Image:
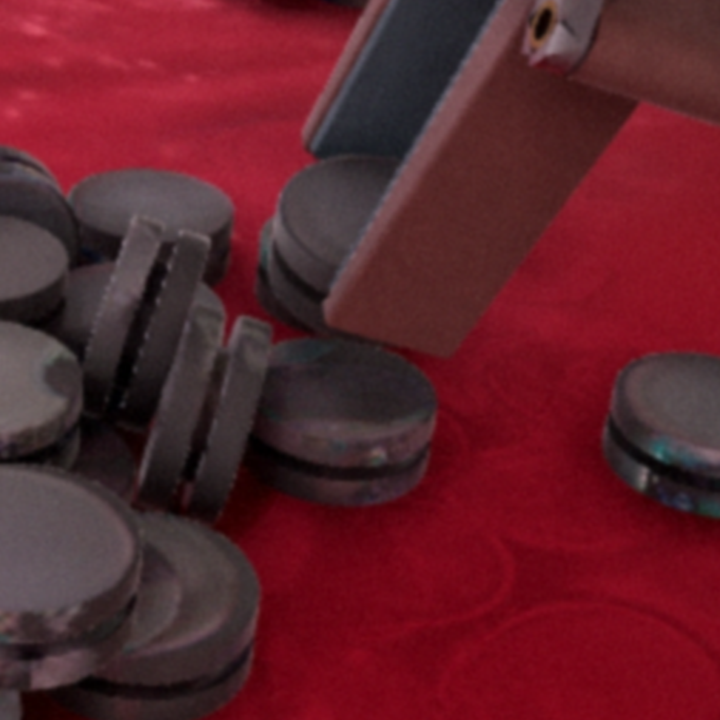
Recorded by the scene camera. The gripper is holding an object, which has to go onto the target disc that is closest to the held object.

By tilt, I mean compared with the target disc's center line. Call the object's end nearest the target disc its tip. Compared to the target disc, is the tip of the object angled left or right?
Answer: Left.
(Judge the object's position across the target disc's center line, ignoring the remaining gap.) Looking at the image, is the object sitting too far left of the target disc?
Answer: No
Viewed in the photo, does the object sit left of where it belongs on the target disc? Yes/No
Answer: No
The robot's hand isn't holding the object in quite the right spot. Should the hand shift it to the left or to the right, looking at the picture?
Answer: It should shift it to the left.
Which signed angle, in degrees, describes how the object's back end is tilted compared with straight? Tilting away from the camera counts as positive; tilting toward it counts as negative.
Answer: -12.1°
